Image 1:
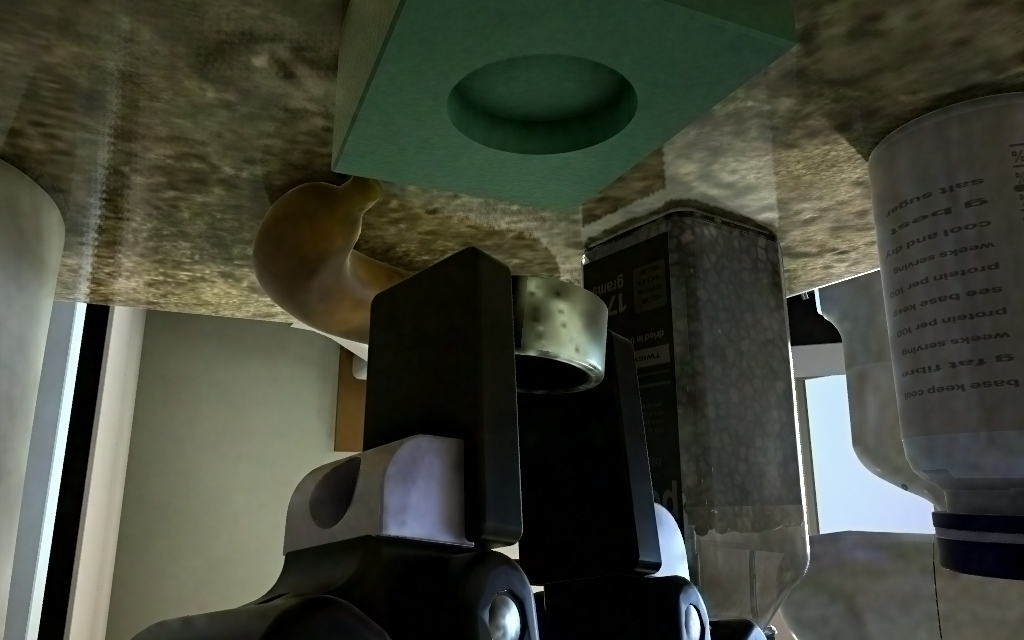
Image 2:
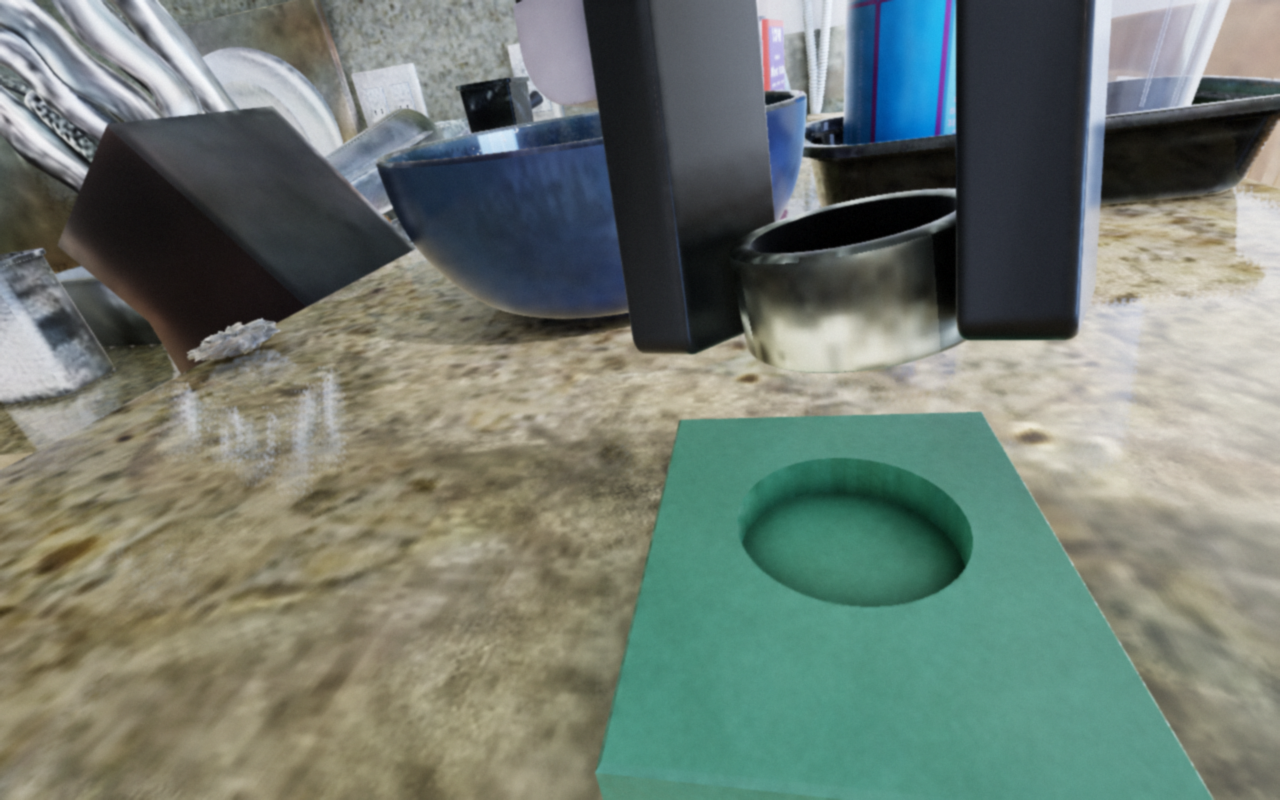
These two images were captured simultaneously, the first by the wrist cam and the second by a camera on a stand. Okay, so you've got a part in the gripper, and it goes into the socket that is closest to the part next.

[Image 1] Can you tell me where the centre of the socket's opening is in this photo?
(541, 110)
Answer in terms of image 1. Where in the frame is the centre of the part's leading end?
(529, 305)
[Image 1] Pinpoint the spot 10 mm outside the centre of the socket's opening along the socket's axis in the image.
(542, 169)
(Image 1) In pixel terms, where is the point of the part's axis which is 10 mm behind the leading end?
(523, 367)
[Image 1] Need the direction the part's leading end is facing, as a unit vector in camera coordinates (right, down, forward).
[0.10, -0.94, 0.33]
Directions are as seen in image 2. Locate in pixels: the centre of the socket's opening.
(848, 520)
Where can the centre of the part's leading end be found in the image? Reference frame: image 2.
(861, 325)
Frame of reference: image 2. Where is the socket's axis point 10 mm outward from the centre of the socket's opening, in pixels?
(850, 459)
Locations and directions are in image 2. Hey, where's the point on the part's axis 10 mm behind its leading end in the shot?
(849, 231)
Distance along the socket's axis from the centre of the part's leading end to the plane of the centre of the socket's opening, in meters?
0.0305 m
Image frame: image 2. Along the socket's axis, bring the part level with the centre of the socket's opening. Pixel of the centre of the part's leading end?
(853, 546)
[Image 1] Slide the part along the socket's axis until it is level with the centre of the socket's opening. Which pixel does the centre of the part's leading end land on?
(529, 125)
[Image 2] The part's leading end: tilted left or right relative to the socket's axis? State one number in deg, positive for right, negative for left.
+8
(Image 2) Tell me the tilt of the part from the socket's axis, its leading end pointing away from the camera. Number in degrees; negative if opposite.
-2
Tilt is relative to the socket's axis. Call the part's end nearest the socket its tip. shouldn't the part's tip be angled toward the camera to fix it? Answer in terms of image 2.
no
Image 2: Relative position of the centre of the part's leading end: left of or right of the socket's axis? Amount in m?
right, 0.0007 m
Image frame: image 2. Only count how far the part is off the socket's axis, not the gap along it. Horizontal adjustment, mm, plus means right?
-0.7 mm
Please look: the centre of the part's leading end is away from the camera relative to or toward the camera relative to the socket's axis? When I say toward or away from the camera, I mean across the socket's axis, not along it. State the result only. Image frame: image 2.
toward
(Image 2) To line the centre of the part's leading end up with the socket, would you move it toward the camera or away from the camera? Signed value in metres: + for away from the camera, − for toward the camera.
+0.0049
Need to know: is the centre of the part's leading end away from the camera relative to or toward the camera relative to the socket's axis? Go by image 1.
away
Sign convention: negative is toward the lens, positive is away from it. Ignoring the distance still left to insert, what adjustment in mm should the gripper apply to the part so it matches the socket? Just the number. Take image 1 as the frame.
-4.5
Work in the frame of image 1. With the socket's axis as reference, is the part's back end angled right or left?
left
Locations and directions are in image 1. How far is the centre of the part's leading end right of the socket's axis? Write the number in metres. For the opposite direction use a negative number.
-0.0020
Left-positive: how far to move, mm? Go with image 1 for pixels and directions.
-2.0 mm
